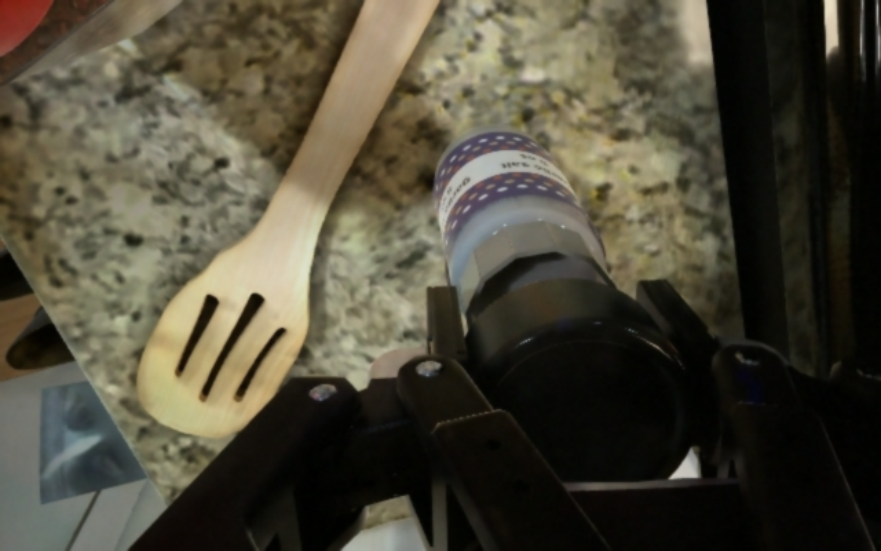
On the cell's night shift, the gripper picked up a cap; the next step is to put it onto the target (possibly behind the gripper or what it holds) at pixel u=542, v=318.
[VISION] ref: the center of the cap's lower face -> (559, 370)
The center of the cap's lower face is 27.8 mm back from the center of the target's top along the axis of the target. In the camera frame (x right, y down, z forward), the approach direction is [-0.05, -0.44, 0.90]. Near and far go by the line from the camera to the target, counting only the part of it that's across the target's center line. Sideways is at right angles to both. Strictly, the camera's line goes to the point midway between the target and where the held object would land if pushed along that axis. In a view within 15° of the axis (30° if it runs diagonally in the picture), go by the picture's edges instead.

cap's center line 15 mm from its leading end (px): (574, 409)
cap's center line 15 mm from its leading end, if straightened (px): (574, 413)
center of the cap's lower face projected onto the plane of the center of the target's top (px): (536, 308)

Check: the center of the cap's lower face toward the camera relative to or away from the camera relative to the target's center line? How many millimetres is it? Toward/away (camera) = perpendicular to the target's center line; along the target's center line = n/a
3.2 mm toward

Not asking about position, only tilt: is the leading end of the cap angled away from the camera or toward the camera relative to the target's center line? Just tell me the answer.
away

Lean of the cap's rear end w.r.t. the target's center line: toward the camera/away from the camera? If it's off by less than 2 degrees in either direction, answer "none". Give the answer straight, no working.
toward
